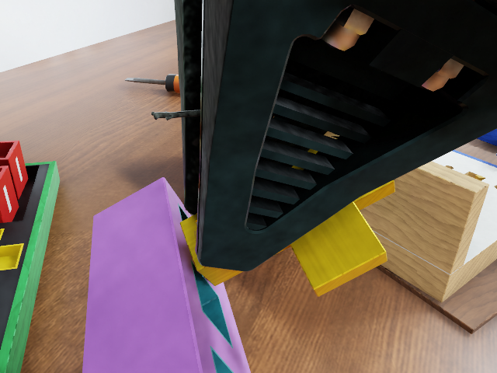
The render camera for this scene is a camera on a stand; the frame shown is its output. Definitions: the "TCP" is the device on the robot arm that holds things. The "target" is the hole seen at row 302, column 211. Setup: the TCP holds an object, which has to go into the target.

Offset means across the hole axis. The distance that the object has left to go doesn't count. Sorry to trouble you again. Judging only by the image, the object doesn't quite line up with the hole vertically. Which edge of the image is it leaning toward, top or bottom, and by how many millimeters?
Top, 13 mm
